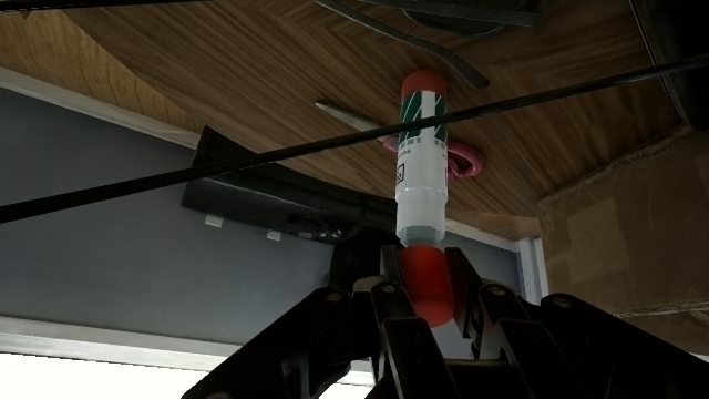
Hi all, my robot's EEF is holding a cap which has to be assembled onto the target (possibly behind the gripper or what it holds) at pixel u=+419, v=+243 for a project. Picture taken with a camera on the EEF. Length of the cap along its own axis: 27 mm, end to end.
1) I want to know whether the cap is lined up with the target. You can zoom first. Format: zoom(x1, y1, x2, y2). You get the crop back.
zoom(350, 230, 480, 360)
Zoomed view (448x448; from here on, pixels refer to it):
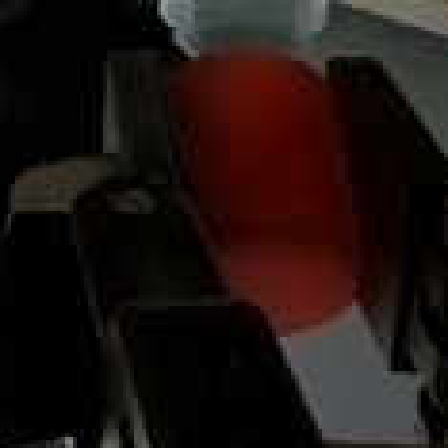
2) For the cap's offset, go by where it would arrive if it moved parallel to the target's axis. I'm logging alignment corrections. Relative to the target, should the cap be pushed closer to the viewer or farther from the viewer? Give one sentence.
It should be pushed farther from the viewer.
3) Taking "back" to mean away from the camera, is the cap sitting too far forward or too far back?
too far forward
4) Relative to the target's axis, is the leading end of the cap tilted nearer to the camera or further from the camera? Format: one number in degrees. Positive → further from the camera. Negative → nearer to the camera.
19
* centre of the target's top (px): (241, 45)
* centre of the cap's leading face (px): (234, 112)
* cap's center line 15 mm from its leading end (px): (248, 208)
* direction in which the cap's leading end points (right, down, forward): [0.01, -0.68, 0.73]
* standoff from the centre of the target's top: 10 mm
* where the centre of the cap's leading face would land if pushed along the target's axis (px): (237, 39)
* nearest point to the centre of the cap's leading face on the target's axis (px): (239, 117)
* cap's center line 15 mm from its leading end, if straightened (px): (231, 224)
